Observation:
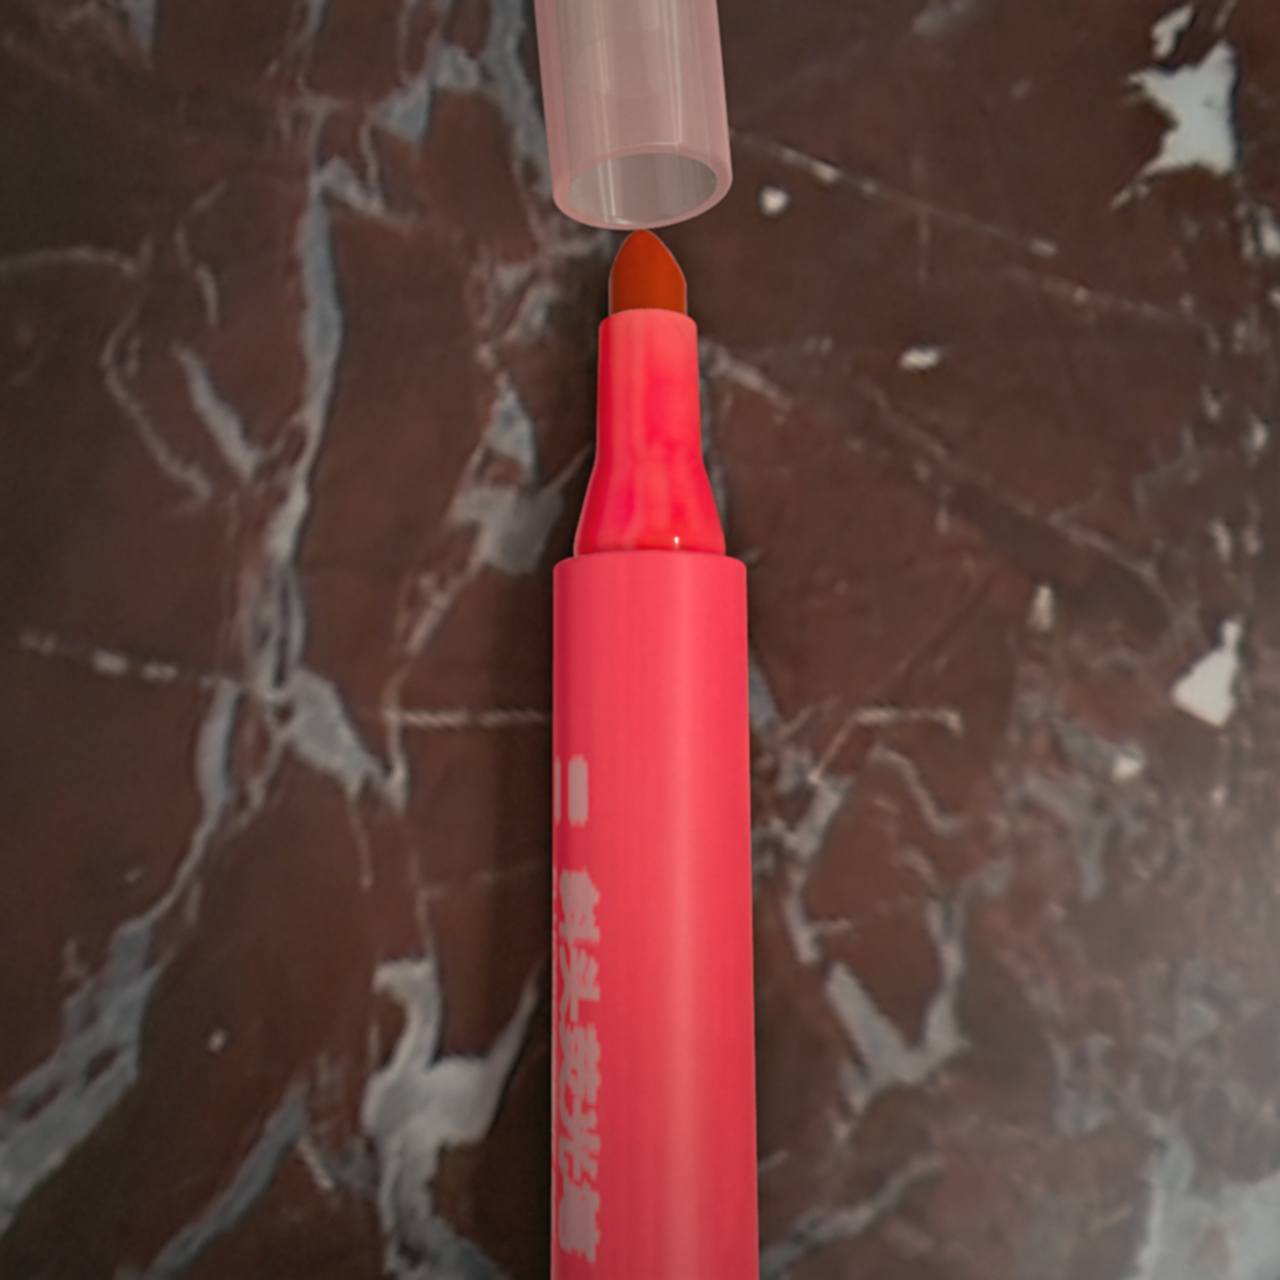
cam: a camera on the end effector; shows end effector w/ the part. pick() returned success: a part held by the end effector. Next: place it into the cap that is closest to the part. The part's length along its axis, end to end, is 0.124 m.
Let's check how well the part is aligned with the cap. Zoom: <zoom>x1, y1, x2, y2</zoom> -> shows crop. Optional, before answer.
<zoom>400, 60, 880, 540</zoom>
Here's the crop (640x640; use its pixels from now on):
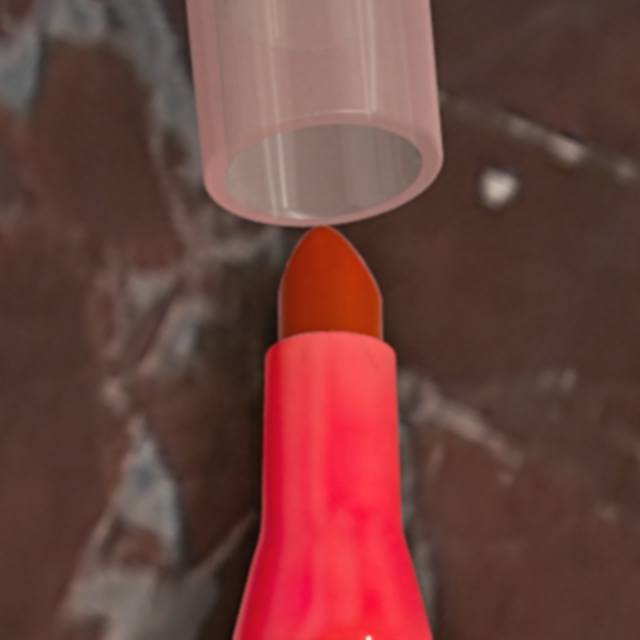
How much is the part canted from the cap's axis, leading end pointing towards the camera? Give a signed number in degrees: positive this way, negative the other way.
-1
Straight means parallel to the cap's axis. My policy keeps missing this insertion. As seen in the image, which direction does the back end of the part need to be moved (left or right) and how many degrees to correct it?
Right, 5 degrees
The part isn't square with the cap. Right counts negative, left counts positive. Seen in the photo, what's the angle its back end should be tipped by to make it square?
-5°
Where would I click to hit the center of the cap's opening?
[323, 174]
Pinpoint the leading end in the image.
[329, 241]
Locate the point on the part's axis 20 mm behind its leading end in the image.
[332, 570]
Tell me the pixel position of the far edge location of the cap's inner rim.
[327, 215]
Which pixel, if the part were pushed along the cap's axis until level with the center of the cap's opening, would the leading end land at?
[323, 174]
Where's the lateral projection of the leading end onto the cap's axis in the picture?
[329, 240]
